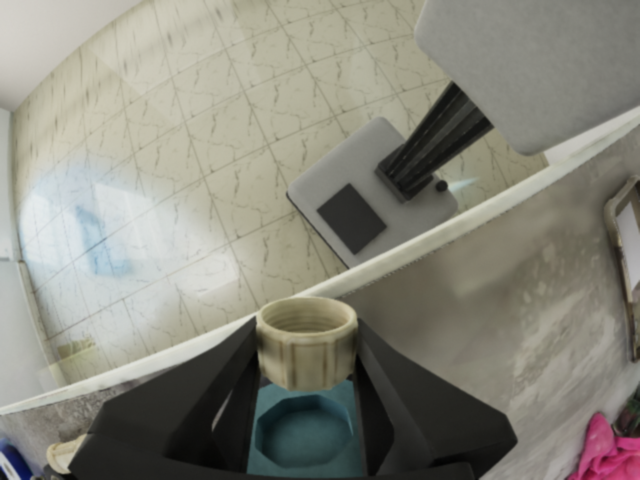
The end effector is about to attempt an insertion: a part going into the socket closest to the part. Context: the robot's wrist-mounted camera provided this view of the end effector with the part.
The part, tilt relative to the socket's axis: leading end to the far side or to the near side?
near side
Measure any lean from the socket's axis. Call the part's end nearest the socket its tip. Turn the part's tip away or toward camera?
away
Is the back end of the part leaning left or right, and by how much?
Right, 9°
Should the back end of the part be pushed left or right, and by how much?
Left, 9°
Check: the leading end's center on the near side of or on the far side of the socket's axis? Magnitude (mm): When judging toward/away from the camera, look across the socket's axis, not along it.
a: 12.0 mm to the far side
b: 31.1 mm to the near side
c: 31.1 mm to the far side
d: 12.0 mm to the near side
a
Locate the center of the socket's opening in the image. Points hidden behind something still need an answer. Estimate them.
(302, 428)
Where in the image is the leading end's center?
(307, 367)
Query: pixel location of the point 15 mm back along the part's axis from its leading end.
(306, 335)
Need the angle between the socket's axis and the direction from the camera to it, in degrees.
40
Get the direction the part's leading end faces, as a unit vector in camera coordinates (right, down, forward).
[0.00, 0.99, 0.15]
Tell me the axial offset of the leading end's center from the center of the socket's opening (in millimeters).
23.8
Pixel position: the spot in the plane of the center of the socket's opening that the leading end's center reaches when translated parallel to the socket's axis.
(315, 405)
